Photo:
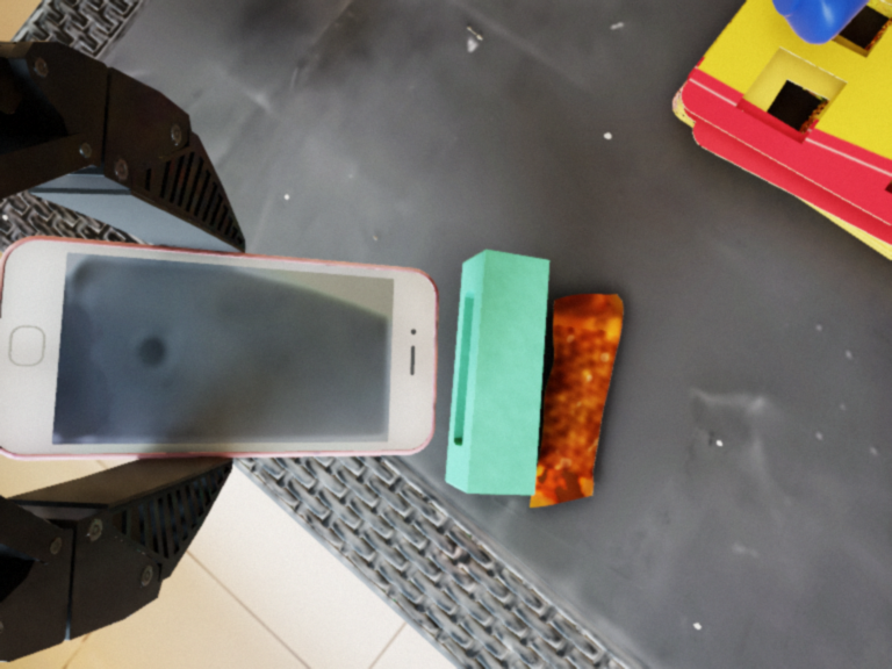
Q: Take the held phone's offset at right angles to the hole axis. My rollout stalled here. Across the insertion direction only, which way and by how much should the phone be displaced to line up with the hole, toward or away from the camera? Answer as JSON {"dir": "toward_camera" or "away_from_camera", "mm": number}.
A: {"dir": "away_from_camera", "mm": 32.4}
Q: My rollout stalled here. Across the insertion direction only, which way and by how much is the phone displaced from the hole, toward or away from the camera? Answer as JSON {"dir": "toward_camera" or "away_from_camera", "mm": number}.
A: {"dir": "toward_camera", "mm": 32.4}
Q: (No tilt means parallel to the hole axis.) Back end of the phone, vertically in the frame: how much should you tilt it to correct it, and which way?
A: 4°, up
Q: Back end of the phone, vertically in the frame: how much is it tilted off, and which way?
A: 4°, down
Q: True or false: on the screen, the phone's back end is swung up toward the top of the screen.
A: False
